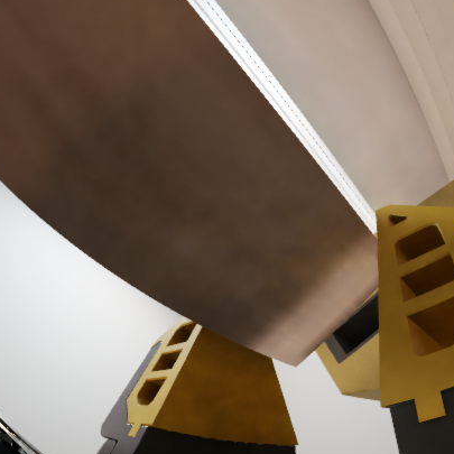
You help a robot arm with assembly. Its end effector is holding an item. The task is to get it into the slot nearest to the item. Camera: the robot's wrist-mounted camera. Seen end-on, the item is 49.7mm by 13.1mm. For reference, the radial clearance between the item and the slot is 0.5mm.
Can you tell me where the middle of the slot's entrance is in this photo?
[380, 309]

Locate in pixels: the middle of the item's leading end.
[337, 308]

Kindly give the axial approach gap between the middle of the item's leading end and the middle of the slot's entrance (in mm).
39.8

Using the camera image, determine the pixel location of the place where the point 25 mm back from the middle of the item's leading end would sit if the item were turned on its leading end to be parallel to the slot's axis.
[297, 279]

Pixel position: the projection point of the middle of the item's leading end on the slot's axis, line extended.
[341, 275]

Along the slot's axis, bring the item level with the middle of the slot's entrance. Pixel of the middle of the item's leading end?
[378, 335]

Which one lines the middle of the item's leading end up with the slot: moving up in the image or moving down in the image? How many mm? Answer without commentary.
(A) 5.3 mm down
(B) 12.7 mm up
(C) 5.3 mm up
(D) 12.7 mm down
B

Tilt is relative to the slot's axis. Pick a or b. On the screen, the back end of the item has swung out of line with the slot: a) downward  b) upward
b

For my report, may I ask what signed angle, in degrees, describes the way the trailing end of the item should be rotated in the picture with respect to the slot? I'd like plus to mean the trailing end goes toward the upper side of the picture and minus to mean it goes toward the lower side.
-2°

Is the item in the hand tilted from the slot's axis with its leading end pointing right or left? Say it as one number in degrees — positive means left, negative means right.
-1

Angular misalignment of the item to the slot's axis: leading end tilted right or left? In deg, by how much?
1 degree right

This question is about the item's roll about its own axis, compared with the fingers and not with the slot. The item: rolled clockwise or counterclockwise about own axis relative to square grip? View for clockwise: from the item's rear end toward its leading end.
counterclockwise

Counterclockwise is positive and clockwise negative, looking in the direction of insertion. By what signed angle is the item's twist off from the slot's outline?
+6°
